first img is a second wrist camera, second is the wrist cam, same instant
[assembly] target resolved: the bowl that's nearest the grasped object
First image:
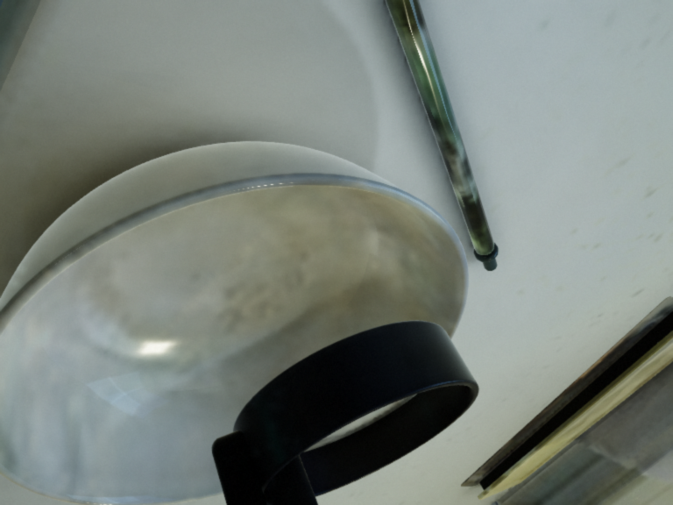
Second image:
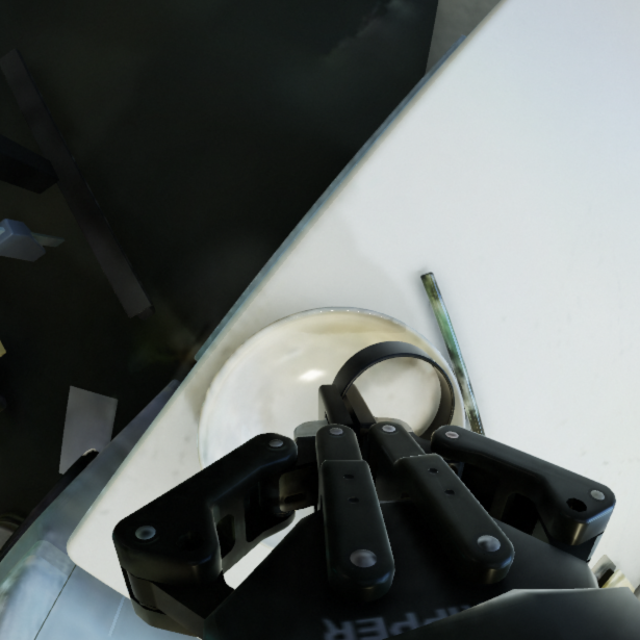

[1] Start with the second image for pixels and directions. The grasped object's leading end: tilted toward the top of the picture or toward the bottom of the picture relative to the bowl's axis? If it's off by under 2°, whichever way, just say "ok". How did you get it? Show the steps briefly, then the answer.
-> Leading end at [386, 398]
10 mm back along its center line: [394, 409]
If it were straight, that would be at [393, 405]
The difference has a component of 4.4 px toward the bottom of the picture
At about 2.45 px/mm, that's 4.4 / 2.45 = 1.8 mm
Its rear end leans asin(1.8 / 10) = 10° that way, so its leading end points toward the top of the picture
So: Up
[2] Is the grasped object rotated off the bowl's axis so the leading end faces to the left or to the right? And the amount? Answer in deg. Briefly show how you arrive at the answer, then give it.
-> Leading end at [386, 398]
10 mm back along its center line: [394, 409]
If it were straight, that would be at [393, 405]
The difference has a component of 0.9 px to the right
At about 2.38 px/mm, that's 0.9 / 2.38 = 0.4 mm
Its rear end leans asin(0.4 / 10) = 2° that way, so its leading end points to the left
So: Left, 2°
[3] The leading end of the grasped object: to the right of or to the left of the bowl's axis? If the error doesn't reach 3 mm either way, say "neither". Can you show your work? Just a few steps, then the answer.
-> Leading end at [386, 398], bowl at [335, 448]
Gap along the axis ≈ 33.5 mm
Pushed straight in, it lands at [366, 380]
Its miss has a component of 26.6 px to the right
Scale that way ≈ 1.97 px/mm
Offset = 26.6 / 1.97 = 13.5 mm
So: Right
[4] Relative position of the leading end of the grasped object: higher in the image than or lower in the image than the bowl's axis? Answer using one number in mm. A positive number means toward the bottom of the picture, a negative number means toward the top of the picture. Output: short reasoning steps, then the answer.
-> Leading end at [386, 398], bowl at [335, 448]
Gap along the axis ≈ 33.5 mm
Pushed straight in, it lands at [366, 380]
Its miss has a component of 68.3 px toward the top of the picture
Scale that way ≈ 1.94 px/mm
Offset = 68.3 / 1.94 = 35.2 mm
So: -35.2
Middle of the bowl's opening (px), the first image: [250, 375]
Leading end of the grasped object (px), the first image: [343, 386]
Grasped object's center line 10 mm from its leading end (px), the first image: [363, 428]
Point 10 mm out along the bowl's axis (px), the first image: [261, 404]
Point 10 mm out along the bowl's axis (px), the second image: [339, 456]
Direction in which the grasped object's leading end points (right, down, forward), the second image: [-0.05, -0.40, 0.91]
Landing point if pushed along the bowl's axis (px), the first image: [289, 280]
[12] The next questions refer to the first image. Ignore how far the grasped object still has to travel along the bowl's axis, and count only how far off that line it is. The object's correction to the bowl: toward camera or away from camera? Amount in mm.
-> Away from camera, 32.1 mm.
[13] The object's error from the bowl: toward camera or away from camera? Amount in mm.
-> Toward camera, 32.1 mm.
